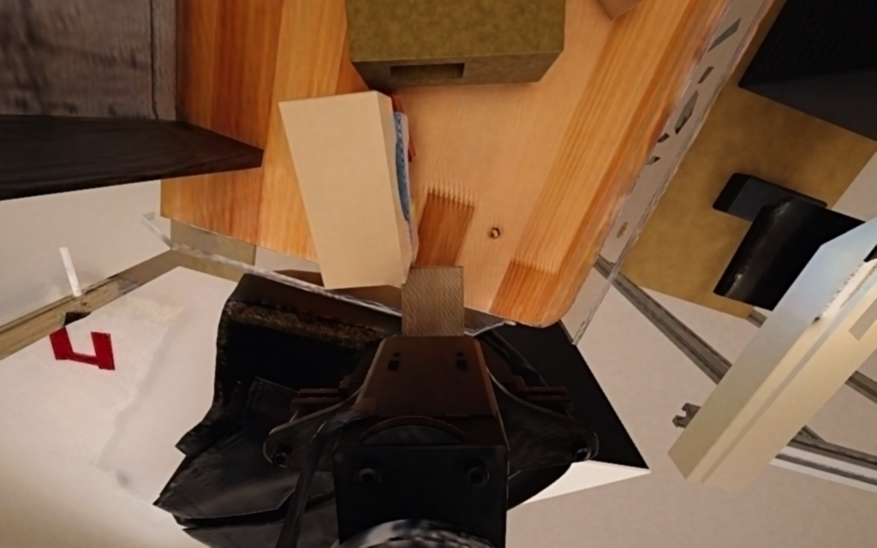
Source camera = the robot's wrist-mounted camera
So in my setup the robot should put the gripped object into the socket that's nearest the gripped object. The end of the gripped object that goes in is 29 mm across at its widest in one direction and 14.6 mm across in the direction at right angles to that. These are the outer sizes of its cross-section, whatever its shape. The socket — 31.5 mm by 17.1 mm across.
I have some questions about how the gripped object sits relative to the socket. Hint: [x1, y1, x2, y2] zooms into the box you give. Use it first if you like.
[240, 0, 670, 430]
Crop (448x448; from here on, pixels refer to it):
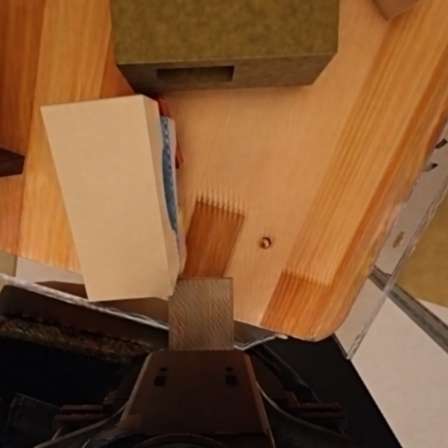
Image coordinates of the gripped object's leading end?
[200, 277]
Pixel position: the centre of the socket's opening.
[193, 75]
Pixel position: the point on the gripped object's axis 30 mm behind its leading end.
[202, 341]
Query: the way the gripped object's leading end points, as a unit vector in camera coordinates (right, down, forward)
[-0.02, -1.00, -0.04]
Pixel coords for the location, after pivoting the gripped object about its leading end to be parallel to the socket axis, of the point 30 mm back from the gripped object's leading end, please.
[203, 339]
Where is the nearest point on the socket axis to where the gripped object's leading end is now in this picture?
[201, 280]
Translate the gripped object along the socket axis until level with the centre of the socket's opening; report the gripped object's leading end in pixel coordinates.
[193, 81]
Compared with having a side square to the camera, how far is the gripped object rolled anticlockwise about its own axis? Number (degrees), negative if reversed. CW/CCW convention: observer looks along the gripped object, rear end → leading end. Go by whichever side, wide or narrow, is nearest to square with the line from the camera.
0.8
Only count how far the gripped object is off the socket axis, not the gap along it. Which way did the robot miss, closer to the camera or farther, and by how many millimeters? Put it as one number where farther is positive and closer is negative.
+6.6 mm
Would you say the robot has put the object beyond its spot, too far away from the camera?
Yes
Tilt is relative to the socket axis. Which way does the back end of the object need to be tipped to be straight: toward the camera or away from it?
The back end needs to be tipped away from the camera.
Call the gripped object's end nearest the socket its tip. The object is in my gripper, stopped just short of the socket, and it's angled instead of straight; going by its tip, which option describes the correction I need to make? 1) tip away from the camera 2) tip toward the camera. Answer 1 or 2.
2
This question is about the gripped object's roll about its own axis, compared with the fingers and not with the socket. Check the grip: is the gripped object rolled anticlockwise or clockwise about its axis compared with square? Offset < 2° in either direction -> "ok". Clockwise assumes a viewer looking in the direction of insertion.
ok
